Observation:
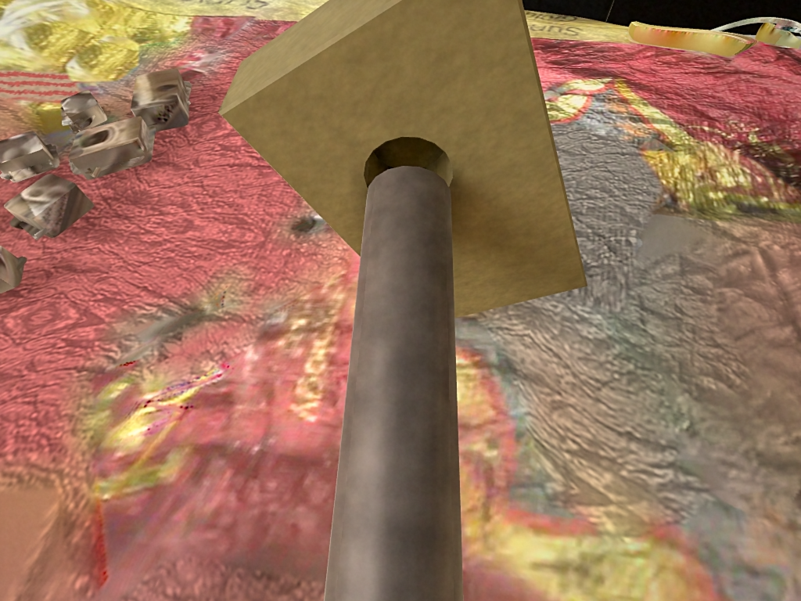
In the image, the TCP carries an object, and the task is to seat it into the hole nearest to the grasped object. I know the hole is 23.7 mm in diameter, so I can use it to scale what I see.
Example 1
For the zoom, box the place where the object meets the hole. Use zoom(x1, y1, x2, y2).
zoom(210, 90, 670, 550)
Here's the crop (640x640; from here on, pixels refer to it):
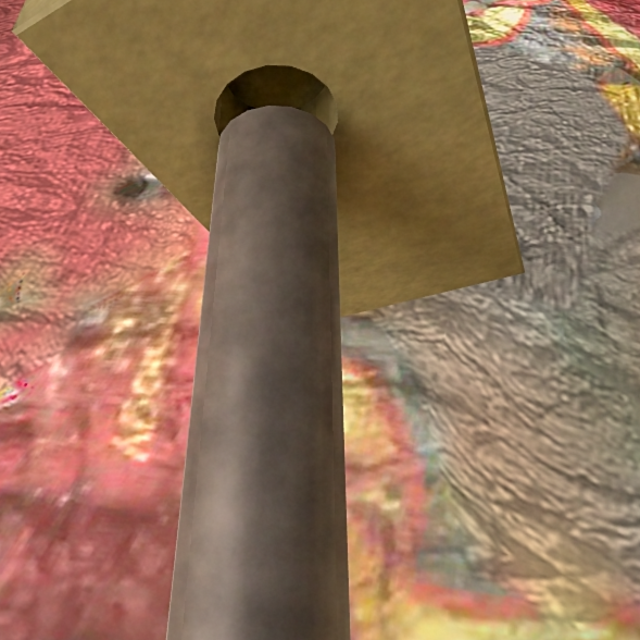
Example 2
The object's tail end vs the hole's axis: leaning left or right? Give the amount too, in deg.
left, 1°
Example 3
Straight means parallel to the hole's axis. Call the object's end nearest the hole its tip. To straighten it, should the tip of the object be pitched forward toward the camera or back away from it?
The tip should be pitched back away from the camera.
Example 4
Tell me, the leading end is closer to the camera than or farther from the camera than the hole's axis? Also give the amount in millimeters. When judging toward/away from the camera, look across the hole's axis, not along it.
farther, 3.1 mm
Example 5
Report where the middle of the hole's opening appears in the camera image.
(275, 120)
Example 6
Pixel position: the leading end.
(276, 151)
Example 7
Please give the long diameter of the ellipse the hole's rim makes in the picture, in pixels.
124 px
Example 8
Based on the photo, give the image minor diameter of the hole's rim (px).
99 px
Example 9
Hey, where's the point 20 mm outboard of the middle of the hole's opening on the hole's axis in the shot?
(275, 198)
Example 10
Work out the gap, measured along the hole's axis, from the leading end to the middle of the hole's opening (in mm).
5.2 mm
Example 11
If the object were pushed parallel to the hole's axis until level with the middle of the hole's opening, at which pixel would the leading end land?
(276, 132)
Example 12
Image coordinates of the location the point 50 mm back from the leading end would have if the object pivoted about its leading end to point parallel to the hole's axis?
(275, 400)
